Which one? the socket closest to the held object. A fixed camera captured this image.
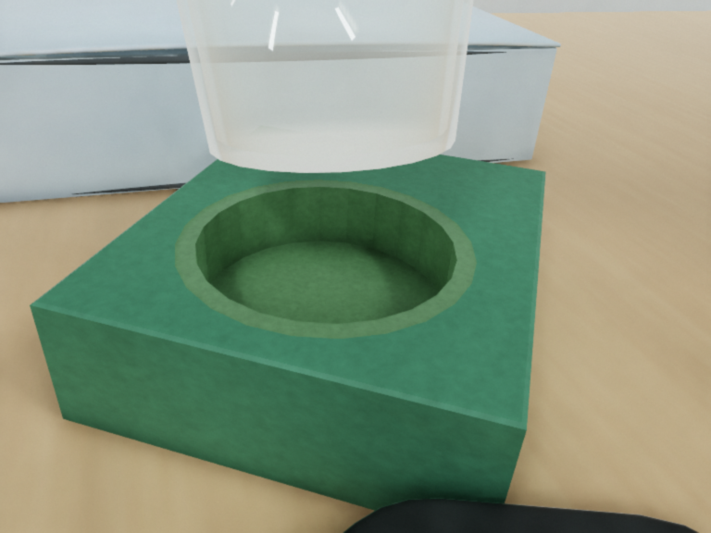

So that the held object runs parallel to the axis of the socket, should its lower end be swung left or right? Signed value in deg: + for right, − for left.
-4.6

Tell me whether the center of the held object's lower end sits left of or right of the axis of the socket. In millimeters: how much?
right, 0.3 mm

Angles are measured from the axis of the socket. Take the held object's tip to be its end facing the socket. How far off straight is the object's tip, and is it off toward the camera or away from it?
8.6°, toward the camera

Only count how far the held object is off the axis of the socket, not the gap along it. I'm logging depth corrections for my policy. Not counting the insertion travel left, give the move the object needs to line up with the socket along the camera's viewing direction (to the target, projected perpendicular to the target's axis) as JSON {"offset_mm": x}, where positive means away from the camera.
{"offset_mm": -8.9}

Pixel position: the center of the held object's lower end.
(332, 139)

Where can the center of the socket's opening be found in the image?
(327, 243)

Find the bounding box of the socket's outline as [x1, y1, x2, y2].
[195, 186, 457, 323]

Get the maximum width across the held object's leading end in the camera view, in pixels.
247 px

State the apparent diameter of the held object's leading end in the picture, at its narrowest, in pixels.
56 px

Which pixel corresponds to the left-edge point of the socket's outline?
(197, 238)

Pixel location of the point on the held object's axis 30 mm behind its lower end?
(326, 7)

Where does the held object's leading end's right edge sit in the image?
(454, 135)

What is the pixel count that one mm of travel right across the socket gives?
3.9

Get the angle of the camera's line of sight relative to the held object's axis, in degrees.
77.4 degrees

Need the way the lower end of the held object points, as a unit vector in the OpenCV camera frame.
[0.03, 0.91, 0.41]

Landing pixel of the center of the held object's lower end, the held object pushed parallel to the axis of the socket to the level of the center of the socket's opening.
(329, 226)

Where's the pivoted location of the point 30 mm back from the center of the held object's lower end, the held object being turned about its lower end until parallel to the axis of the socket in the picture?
(337, 10)

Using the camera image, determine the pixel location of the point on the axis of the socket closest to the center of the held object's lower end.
(330, 153)
